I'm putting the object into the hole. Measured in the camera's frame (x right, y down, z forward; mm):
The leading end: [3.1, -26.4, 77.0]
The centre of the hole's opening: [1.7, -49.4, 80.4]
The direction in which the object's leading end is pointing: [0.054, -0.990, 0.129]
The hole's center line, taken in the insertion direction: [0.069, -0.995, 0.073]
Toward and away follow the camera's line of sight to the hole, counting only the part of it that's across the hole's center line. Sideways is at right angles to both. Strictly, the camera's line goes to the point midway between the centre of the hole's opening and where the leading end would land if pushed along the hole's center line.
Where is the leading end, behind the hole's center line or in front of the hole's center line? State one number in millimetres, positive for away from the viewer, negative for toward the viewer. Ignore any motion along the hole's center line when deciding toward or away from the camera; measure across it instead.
-1.8
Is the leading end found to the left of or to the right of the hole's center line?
right
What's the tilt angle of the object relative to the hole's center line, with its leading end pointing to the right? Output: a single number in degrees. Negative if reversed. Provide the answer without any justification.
-1
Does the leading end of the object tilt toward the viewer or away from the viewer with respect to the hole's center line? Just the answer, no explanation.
away
